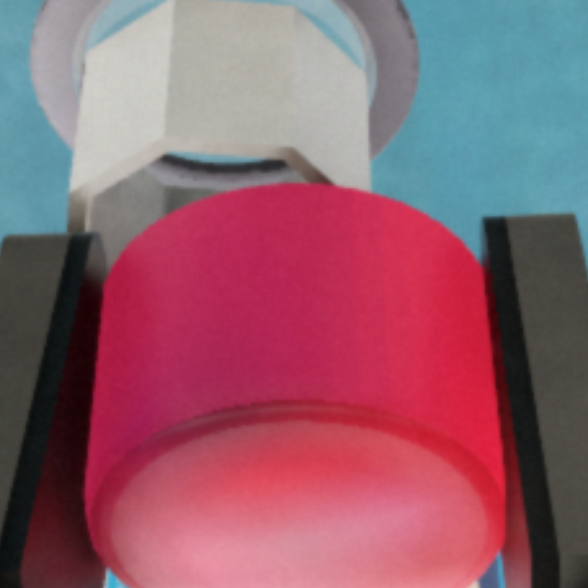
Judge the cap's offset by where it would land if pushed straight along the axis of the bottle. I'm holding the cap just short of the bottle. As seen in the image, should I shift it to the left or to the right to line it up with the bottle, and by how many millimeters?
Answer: To the left, 6.3 mm
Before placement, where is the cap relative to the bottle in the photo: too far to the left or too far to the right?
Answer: It's too far to the right.
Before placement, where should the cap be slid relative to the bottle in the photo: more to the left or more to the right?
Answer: It should be slid more to the left.
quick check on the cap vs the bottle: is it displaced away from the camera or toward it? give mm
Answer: away from the camera, 3.6 mm
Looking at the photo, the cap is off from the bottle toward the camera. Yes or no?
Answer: No
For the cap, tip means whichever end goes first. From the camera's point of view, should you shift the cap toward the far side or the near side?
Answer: The near side
